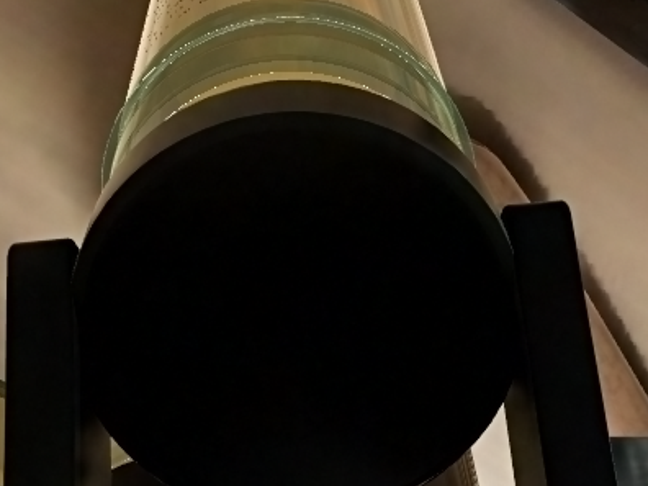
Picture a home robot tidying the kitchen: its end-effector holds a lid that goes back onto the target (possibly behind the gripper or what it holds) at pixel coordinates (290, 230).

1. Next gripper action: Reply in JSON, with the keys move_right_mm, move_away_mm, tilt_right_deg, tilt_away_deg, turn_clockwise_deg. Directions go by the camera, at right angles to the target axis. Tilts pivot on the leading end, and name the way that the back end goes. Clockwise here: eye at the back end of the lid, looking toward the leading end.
{"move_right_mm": -0.4, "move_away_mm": -3.3, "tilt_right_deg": 1, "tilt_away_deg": 9, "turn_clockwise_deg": 0}
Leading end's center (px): (296, 287)
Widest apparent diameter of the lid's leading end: 427 px
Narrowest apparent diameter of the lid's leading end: 386 px
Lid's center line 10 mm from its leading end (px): (296, 325)
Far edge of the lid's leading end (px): (302, 468)
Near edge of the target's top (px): (284, 55)
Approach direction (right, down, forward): [-0.02, -0.53, 0.84]
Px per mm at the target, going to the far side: 7.0
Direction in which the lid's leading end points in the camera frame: [-0.01, -0.40, 0.92]
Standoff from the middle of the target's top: 8 mm
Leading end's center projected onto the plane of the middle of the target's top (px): (294, 253)
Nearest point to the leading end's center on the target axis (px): (291, 264)
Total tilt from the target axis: 9°
